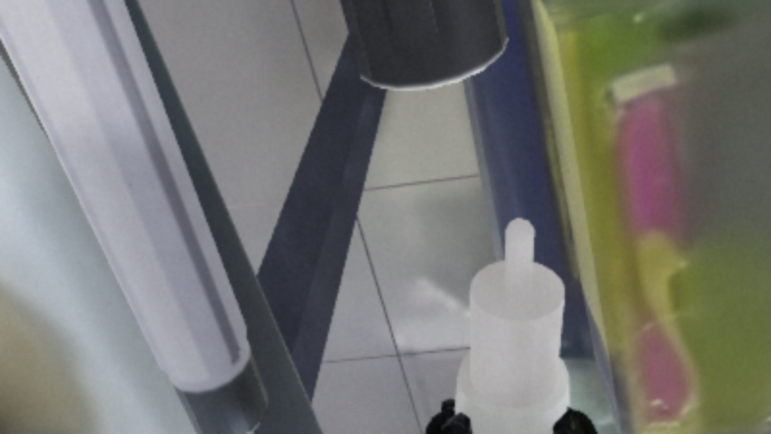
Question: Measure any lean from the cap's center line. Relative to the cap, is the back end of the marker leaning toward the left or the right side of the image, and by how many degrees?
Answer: Toward the left side, 10 degrees

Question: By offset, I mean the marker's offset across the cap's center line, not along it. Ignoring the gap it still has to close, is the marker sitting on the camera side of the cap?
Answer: Yes

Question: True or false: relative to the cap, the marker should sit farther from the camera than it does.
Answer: True

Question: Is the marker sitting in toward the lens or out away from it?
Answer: in

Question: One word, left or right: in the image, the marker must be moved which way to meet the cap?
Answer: left

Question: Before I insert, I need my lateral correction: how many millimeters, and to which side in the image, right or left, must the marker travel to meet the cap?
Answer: 4 mm, left

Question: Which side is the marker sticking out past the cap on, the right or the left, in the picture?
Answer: right
